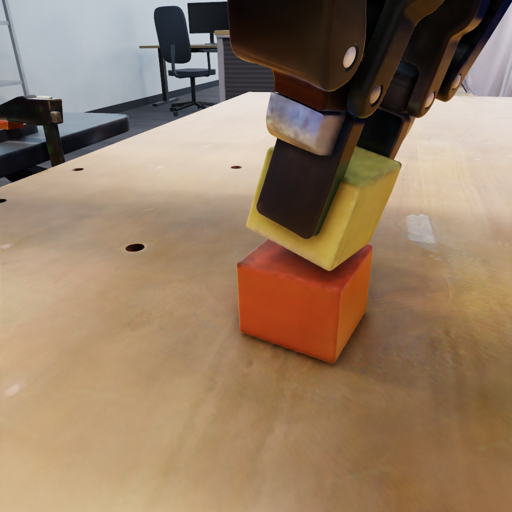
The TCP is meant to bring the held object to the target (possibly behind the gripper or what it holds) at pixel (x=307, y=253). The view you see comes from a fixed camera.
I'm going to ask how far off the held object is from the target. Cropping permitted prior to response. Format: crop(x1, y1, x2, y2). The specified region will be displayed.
crop(200, 140, 430, 370)
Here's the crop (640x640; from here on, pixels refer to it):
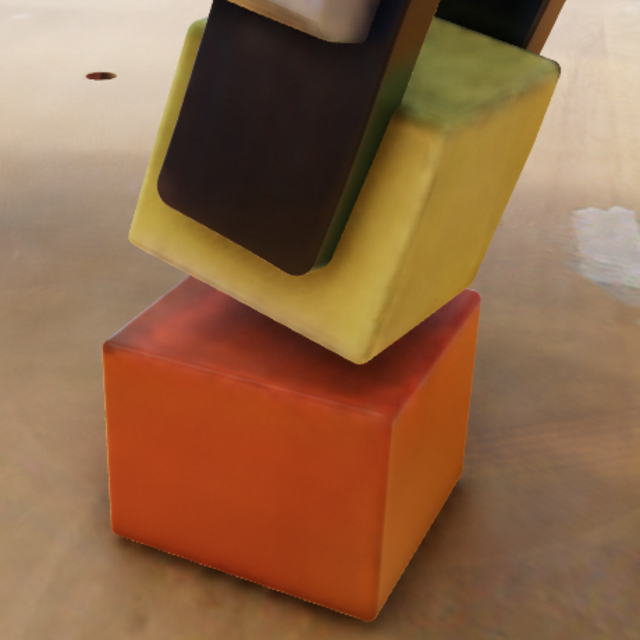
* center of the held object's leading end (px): (303, 266)
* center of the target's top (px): (298, 314)
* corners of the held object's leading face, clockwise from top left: (123, 244), (258, 184), (477, 288), (361, 371)
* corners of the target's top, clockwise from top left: (93, 343), (231, 237), (487, 287), (389, 418)
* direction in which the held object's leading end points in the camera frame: [-0.16, 0.84, 0.52]
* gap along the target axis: 6 mm
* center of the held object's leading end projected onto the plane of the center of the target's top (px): (301, 313)
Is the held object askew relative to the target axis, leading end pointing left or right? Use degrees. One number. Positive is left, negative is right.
11
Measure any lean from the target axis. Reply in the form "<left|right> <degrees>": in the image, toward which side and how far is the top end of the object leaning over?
right 11
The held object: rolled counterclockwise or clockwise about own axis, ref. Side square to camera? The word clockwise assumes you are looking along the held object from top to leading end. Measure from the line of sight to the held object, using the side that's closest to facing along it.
clockwise
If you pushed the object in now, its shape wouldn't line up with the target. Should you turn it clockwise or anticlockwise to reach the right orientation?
Turn it anticlockwise.
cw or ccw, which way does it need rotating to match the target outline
ccw
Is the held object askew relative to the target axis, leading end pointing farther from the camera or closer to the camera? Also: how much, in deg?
farther, 4°
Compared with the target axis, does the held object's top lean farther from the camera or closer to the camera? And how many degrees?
closer, 4°
